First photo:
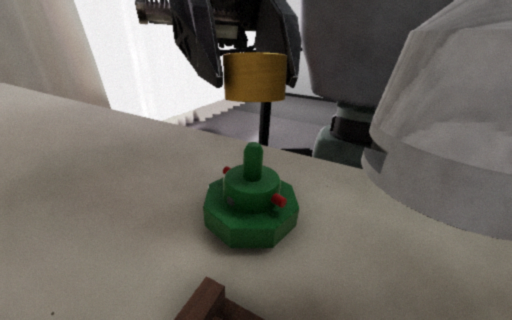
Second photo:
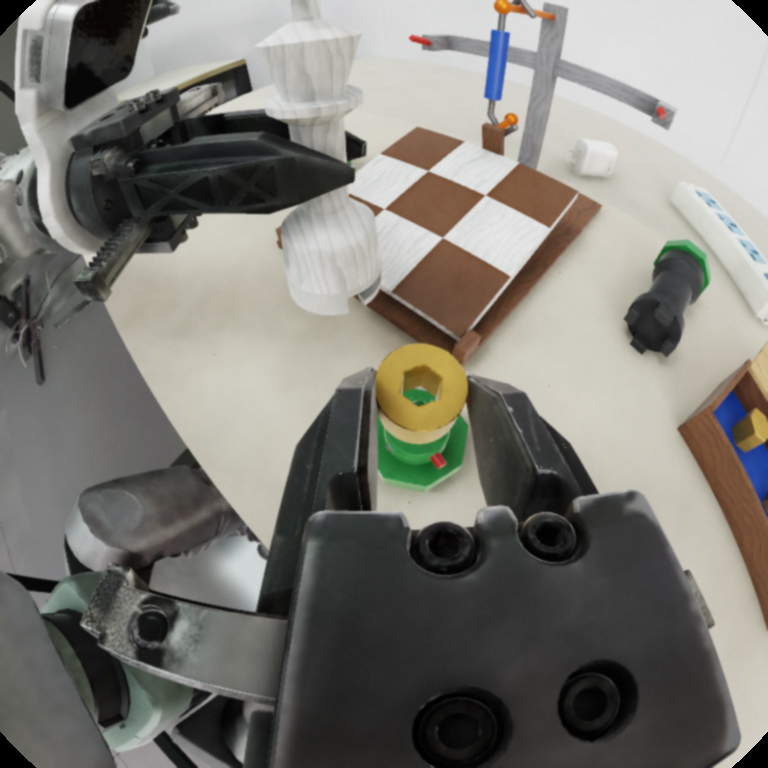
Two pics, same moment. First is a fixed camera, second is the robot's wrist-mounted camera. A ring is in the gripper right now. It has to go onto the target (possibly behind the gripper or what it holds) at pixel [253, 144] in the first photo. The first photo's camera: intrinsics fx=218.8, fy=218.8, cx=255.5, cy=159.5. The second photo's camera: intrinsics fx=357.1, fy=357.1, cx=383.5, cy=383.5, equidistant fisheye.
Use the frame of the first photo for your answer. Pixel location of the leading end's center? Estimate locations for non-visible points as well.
[254, 98]

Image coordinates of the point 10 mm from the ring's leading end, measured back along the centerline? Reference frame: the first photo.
[254, 74]

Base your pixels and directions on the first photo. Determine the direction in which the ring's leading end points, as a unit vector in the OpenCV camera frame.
[-0.01, 0.93, 0.36]

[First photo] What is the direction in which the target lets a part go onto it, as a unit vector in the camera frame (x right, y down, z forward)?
[-0.05, 0.88, 0.47]

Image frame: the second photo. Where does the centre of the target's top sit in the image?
[419, 407]

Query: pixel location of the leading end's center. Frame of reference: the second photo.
[417, 404]

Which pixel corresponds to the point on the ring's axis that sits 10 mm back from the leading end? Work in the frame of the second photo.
[419, 393]

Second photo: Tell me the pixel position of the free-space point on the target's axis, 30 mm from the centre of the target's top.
[424, 365]

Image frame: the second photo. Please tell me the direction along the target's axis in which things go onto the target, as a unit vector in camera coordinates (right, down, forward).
[0.04, 0.48, 0.88]

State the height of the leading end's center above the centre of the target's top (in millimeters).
18.2

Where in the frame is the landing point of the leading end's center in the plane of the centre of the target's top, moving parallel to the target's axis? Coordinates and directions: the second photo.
[415, 425]

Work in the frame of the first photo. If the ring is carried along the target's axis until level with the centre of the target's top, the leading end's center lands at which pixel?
[253, 137]

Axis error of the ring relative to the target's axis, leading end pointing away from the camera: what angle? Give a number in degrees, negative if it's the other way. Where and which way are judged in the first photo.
-7

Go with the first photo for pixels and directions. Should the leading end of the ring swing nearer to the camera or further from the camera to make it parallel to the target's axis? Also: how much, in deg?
7° further

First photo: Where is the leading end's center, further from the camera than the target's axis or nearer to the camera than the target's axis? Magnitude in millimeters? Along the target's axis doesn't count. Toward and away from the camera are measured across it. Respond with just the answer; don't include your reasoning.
7.3 mm further

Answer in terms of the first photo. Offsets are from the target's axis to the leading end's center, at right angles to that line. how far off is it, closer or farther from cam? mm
farther, 7.3 mm

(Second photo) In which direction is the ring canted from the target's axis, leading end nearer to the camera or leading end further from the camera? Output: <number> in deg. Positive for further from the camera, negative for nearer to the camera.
7

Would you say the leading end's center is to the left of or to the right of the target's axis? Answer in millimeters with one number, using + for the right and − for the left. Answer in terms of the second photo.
-0.6

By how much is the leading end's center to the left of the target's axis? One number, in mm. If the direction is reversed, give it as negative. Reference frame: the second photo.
0.6
